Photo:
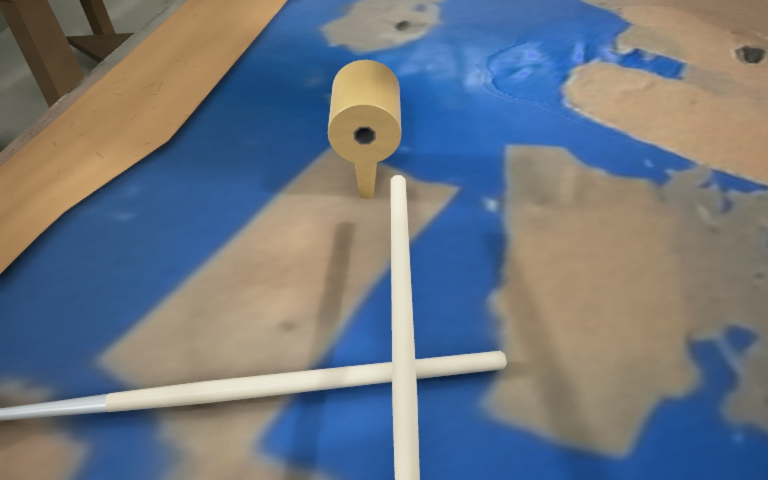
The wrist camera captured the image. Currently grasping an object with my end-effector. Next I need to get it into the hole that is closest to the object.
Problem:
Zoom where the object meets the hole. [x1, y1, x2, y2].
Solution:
[320, 120, 480, 280]
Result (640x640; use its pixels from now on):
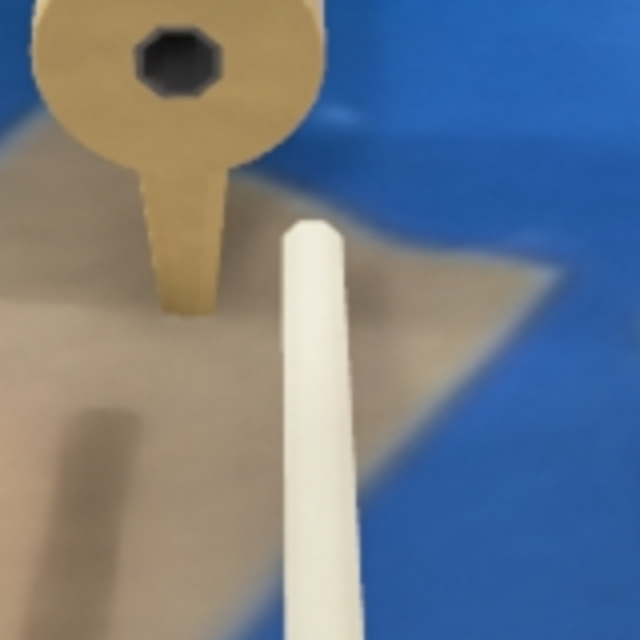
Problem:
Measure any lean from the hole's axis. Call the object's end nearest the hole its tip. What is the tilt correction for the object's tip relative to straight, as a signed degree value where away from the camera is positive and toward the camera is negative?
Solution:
-6°
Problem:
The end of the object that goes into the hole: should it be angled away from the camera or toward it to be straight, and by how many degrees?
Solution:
Toward the camera, 6°
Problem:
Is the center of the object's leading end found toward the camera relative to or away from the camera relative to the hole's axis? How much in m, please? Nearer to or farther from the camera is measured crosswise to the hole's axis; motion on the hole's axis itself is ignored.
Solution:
0.0087 m away
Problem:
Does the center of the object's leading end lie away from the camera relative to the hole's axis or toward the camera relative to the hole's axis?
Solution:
Away
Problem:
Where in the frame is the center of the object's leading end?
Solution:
(311, 240)
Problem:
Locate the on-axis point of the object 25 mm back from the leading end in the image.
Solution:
(316, 391)
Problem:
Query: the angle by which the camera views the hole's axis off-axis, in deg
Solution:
36
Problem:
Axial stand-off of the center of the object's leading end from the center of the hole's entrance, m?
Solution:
0.0189 m
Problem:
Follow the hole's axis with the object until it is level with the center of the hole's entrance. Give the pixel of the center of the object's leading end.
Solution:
(308, 127)
